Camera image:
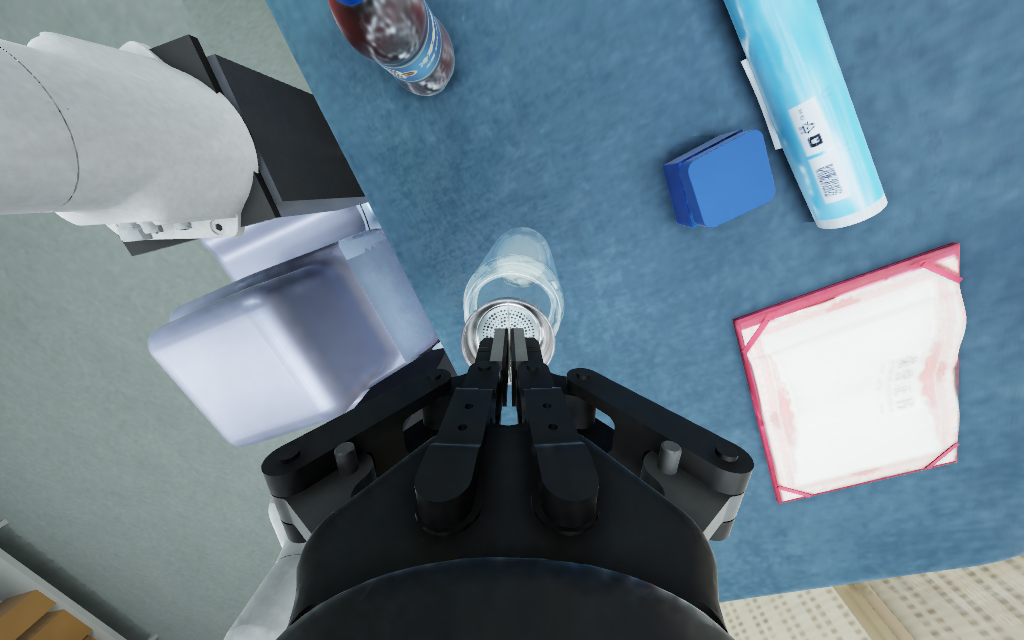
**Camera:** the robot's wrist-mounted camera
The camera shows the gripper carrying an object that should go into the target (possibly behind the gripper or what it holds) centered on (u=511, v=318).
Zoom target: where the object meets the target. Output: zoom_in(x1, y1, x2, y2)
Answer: zoom_in(430, 230, 590, 390)
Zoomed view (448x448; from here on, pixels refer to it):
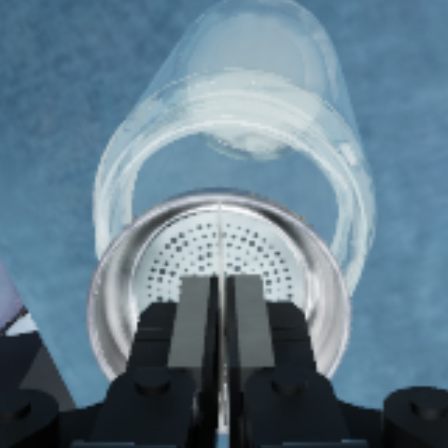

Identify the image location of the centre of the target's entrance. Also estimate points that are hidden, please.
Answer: [228, 246]

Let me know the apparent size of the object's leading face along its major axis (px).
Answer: 206

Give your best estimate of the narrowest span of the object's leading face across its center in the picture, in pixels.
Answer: 189

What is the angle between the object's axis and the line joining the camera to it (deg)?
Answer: 23

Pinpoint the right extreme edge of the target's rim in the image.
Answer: [347, 268]

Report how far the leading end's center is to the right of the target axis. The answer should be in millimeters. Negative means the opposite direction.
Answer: -0.2

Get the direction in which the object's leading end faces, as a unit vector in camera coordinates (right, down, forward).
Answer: [0.00, -0.35, 0.94]

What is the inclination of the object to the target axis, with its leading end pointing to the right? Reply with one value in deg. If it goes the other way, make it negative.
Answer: -3

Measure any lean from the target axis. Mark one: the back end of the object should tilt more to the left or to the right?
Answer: left

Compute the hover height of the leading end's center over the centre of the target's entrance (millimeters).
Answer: 9.8

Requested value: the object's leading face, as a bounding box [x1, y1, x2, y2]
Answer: [116, 191, 323, 381]

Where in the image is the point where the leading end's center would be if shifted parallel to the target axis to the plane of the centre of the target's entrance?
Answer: [223, 271]

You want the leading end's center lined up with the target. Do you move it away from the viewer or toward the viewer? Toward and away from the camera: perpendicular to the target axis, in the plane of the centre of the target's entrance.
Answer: Toward

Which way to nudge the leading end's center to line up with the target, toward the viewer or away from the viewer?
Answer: Toward

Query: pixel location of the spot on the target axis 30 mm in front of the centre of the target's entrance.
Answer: [217, 306]

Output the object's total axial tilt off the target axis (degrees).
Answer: 4
